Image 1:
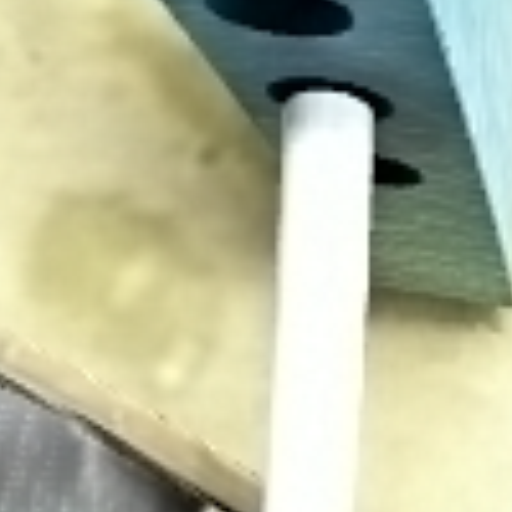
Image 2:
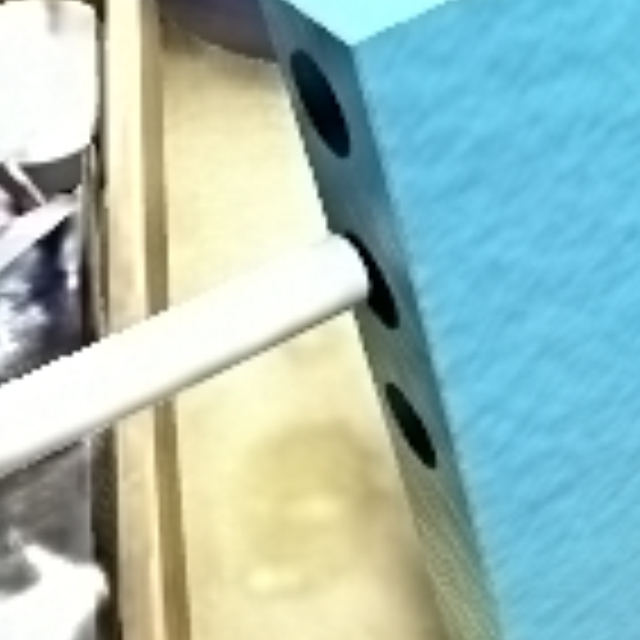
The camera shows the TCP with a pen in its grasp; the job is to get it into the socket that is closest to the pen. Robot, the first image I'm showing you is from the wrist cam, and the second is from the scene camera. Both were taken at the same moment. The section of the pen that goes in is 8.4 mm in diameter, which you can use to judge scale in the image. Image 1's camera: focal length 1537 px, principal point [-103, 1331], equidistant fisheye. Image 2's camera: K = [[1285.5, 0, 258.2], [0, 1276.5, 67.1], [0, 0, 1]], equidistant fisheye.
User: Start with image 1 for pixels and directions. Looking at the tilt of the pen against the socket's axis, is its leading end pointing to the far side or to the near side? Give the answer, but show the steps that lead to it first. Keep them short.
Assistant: If it were straight, the pen would be seen about 71° from end-on
It's seen about 66° from end-on
Its tail end leans 71 - 66 = 5° to the near side, so its leading end points to the far side
Answer: Far side
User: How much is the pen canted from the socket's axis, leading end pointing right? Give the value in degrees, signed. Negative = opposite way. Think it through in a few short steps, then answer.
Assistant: Leading end at [328, 106]
30 mm back along its center line: [315, 387]
If it were straight, that would be at [291, 389]
The difference has a component of 22.8 px right
At about 10.78 px/mm, that's 22.8 / 10.78 = 2.1 mm
Its tail end leans asin(2.1 / 30) = 4° that way, so its leading end points left
Answer: -4
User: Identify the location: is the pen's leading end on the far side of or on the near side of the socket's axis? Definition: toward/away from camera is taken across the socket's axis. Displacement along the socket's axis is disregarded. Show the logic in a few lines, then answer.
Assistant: Image 1: leading end at [328, 106], socket at [330, 99]
Image 2: leading end at [350, 267], socket at [369, 280]
Let g be the gap along the axis, d the offset away from image 1's camera, and s the offset to the right in image 1
s ≈ -0.1 mm
In image 1 it looks 0.7 mm out along the axis: 0.95 g + 0.32 d = 0.7
In image 2 it looks -2.3 mm across the axis (down is positive): 0.63 d + 0.78 s = -2.3
Solving: g = 1.9 mm, d = -3.5 mm
Answer: Near side
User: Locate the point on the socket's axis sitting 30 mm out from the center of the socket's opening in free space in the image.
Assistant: [294, 375]
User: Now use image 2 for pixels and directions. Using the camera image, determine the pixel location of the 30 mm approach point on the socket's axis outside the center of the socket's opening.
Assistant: [128, 398]
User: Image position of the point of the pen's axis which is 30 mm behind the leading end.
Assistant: [105, 383]
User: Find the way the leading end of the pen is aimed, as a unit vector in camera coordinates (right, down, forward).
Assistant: [0.86, -0.36, 0.35]
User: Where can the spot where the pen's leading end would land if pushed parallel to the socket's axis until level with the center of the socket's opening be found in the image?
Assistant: [365, 259]
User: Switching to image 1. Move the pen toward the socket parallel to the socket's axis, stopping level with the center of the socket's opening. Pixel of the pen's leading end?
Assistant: [330, 88]
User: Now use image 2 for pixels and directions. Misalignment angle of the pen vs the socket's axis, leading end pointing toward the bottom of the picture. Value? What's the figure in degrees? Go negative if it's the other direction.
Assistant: 0
